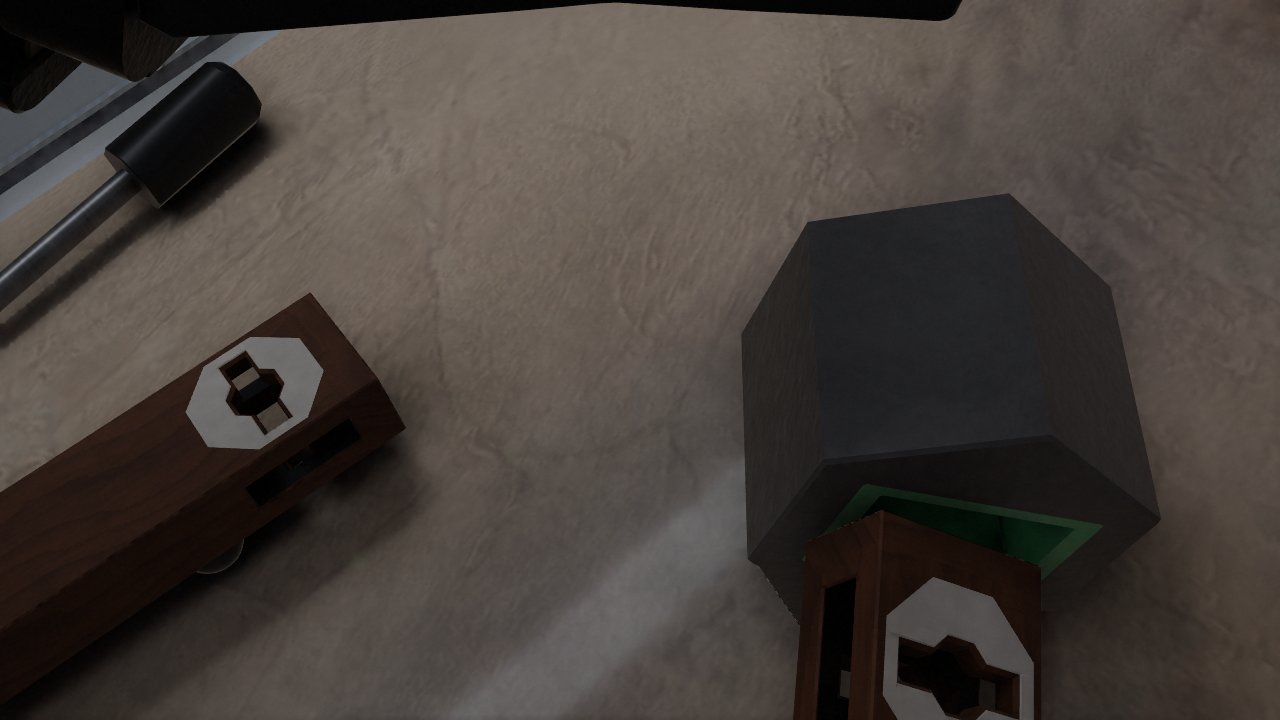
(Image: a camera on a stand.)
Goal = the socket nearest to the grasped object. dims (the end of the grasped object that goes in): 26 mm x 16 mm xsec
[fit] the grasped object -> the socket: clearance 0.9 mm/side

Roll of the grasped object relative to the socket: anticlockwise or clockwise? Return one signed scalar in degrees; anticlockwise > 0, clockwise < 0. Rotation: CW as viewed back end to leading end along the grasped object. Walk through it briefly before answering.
Across its leading end, its midline runs from [842, 524] to [1000, 580]
Matched to the socket, that would run from [830, 532] to [1014, 573]
So it's rolled about 14° clockwise
So: -14
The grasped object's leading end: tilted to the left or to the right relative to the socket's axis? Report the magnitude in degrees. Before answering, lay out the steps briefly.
Leading end at [923, 553]
10 mm back along its center line: [920, 627]
If it were straight, that would be at [930, 623]
The difference has a component of 10.9 px to the left
At about 8.05 px/mm, that's 10.9 / 8.05 = 1.4 mm
Its back end leans asin(1.4 / 10) = 8° that way, so its leading end points to the right
So: Right, 8 deg
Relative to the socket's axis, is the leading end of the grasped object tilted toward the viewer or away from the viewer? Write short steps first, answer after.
Leading end at [923, 553]
10 mm back along its center line: [920, 627]
If it were straight, that would be at [930, 623]
The difference has a component of 3.9 px away from the viewer
At about 3.43 px/mm, that's 3.9 / 3.43 = 1.1 mm
Its back end leans asin(1.1 / 10) = 6° that way, so its leading end points toward the viewer
So: Toward
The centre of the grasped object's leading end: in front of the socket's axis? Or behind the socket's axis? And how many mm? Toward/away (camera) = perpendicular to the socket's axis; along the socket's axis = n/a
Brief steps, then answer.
Leading end at [923, 553], socket at [948, 543]
Gap along the axis ≈ 4.0 mm
Pushed straight in, it lands at [920, 526]
Its miss has a component of 19.9 px toward the viewer
Scale that way ≈ 3.63 px/mm
Offset = 19.9 / 3.63 = 5.5 mm
So: In front, 5.5 mm
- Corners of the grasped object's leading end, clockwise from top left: [805, 540], [882, 508], [1042, 566], [959, 593]
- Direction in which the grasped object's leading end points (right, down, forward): [0.13, -0.88, 0.46]
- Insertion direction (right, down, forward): [0.02, -0.81, 0.58]
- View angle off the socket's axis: 62 deg
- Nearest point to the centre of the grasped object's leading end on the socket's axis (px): [952, 570]
